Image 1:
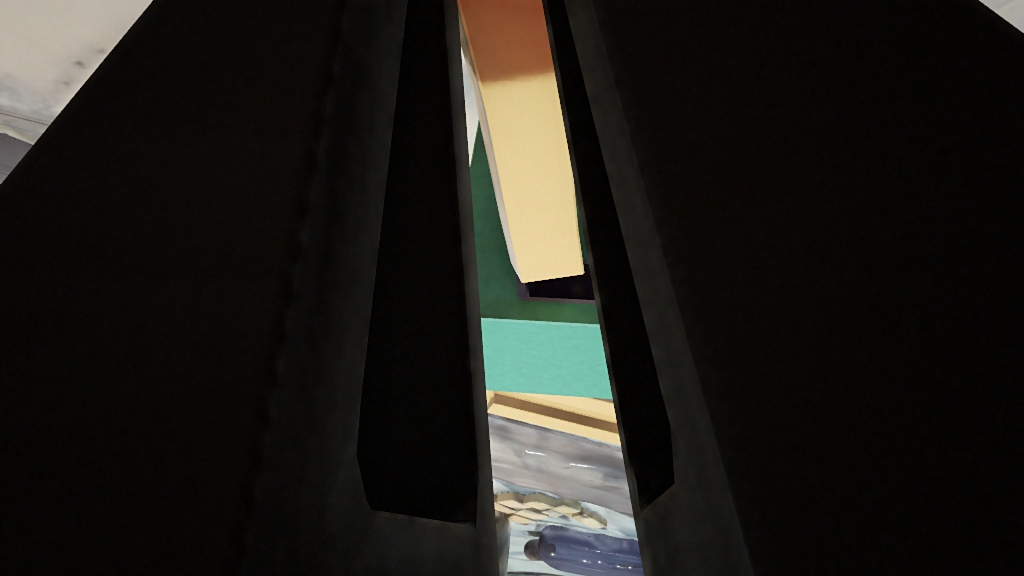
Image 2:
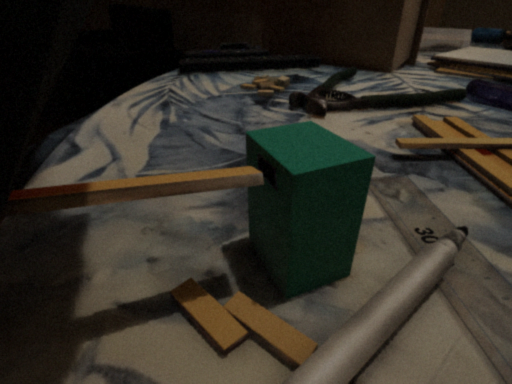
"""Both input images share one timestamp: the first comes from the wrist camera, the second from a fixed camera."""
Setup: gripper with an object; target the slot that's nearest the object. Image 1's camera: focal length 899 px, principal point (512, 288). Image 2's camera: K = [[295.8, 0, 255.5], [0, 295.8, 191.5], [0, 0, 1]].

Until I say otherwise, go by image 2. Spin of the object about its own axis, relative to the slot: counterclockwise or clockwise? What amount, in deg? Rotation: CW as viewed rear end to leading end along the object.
counterclockwise, 12°
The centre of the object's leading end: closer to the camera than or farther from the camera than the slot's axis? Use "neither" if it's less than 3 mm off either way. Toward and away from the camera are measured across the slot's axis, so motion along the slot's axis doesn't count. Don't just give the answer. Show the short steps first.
Image 2: leading end at (257, 174), slot at (267, 171)
Image 1: leading end at (547, 268), slot at (561, 280)
Let g be the gap along the axis, d the offset away from image 2's camera, and s the offset downward in image 2
s ≈ 0.5 mm
In image 2 it looks 3.5 mm out along the axis: 0.93 g + 0.38 d = 3.5
In image 1 it looks -1.8 mm across the axis (right is positive): 0.96 d - 0.29 s = -1.8
Solving: g = 4.5 mm, d = -1.7 mm
Answer: neither
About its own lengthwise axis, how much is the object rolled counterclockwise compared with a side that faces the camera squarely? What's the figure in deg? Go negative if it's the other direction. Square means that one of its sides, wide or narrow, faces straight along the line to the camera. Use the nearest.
-16
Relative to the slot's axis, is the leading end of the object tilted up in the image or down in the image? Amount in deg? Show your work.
Leading end at (257, 174)
50 mm back along its center line: (95, 193)
If it were straight, that would be at (99, 209)
The difference has a component of 16.5 px up in the image
At about 3.49 px/mm, that's 16.5 / 3.49 = 4.7 mm
Its rear end leans asin(4.7 / 50) = 5° that way, so its leading end points down in the image
Answer: down, 5°
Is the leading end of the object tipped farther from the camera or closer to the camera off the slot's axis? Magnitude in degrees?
farther, 2°
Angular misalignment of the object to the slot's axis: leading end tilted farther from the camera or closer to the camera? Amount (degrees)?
farther, 2°
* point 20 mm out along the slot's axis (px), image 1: (550, 211)
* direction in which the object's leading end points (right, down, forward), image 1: [0.12, 0.39, 0.91]
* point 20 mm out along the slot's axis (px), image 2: (212, 182)
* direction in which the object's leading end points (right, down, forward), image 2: [0.92, -0.13, 0.36]
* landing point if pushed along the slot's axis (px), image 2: (269, 172)
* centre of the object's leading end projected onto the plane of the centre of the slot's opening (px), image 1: (550, 282)
